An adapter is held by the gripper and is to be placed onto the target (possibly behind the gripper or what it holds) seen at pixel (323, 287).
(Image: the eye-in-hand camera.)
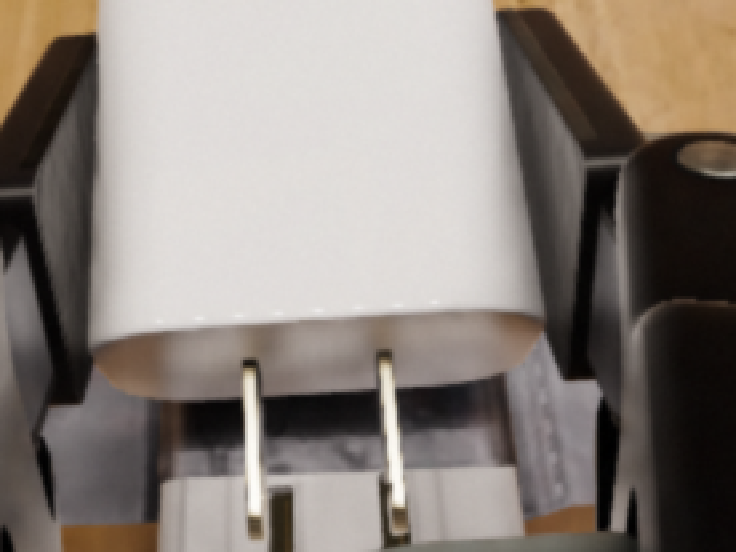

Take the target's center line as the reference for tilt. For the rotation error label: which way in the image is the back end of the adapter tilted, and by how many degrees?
Right, 2.9°

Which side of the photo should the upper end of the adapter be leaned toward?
The left.

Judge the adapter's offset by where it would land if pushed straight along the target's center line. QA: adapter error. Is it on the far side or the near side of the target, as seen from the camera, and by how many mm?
Far side, 3 mm

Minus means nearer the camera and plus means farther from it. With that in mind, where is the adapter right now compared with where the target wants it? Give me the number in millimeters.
+3 mm

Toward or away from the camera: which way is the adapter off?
Away from the camera

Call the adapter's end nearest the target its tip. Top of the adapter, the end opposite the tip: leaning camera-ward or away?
Camera-ward

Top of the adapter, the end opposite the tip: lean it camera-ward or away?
Away

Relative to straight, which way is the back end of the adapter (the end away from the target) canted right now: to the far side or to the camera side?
Camera side
